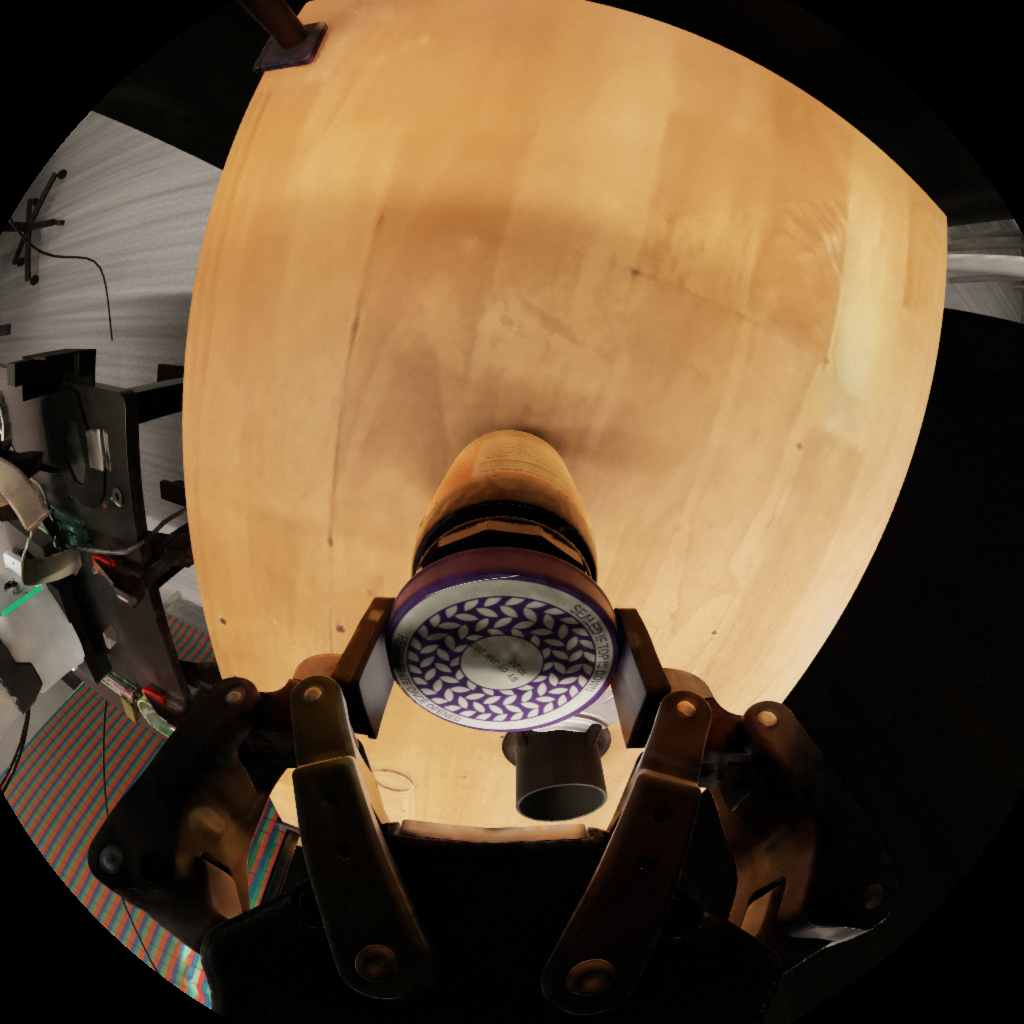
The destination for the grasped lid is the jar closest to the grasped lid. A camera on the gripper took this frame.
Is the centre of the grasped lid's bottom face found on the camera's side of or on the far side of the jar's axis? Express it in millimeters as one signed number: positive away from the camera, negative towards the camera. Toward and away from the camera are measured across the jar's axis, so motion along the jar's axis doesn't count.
0.8
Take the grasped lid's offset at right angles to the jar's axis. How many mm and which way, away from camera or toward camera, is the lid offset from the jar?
0.8 mm away from the camera.
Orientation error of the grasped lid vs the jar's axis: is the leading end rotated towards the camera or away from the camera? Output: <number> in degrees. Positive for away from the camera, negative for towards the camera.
-4
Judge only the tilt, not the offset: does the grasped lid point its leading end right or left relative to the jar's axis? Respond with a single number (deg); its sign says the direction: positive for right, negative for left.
-1
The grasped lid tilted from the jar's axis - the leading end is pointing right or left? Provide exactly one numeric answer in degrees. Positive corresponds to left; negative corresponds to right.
1
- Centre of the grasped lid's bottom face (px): (502, 643)
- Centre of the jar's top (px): (502, 615)
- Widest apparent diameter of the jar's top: 185 px
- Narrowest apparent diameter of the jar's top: 149 px
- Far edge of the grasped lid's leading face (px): (498, 710)
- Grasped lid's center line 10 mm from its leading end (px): (501, 668)
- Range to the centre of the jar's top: 12.9 cm
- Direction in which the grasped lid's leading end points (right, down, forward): [0.01, -0.43, 0.90]
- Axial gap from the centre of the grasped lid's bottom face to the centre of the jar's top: 13.2 mm
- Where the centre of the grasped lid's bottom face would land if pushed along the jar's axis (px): (503, 617)
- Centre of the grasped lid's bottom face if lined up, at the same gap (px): (500, 641)
